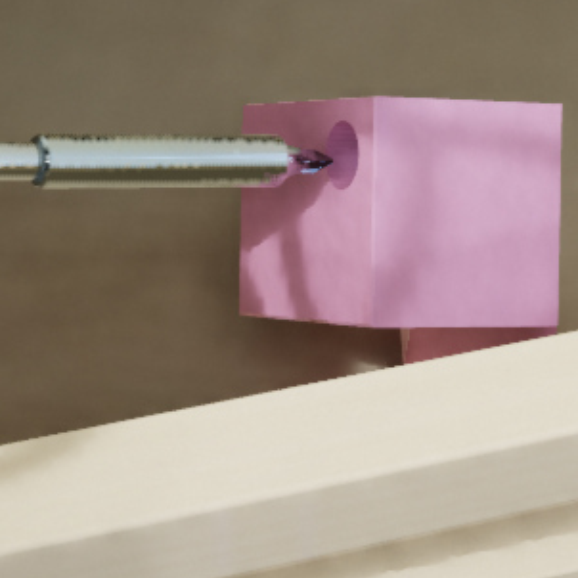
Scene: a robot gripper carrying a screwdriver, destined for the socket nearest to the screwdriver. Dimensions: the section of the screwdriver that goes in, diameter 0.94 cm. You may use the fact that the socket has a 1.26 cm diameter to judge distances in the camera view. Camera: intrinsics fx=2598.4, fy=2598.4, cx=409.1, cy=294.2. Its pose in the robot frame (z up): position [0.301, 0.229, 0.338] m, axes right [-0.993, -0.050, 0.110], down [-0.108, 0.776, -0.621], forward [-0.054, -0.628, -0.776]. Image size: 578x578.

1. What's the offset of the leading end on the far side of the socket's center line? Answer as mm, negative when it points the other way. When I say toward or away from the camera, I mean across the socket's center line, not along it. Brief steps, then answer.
Leading end at (331, 160), socket at (342, 155)
Gap along the axis ≈ 0.5 mm
Pushed straight in, it lands at (334, 160)
Its miss has a component of 7.4 px away from the camera
Scale that way ≈ 2.62 px/mm
Offset = 7.4 / 2.62 = 2.8 mm
Final answer: 2.8
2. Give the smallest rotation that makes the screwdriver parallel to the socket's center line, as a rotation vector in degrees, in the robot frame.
[1, 0, -1]
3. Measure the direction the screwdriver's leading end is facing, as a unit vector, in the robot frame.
[-0.88, -0.38, -0.28]
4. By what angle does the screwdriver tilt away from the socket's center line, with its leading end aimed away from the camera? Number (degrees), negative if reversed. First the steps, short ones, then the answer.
Leading end at (331, 160)
50 mm back along its center line: (78, 160)
If it were straight, that would be at (77, 153)
The difference has a component of 1.2 px towards the camera
At about 2.26 px/mm, that's 1.2 / 2.26 = 0.5 mm
Its rear end leans asin(0.5 / 50) = 1° that way, so its leading end points away from the camera
Final answer: 1
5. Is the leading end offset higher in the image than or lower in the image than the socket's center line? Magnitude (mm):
Lower, 1.0 mm
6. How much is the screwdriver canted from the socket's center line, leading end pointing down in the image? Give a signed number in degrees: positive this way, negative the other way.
-1
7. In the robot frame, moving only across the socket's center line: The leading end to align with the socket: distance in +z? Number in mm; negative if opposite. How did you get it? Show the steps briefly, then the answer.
Move down in the image ≈ -1.0 mm, along [-0.08, 0.74, -0.66]
Move away from the camera ≈ -2.8 mm, along [0.46, -0.56, -0.69]
z: -1.0 × -0.66 + -2.8 × -0.69 = 2.6 mm
Final answer: 2.6
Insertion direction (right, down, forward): [0.87, 0.00, 0.50]
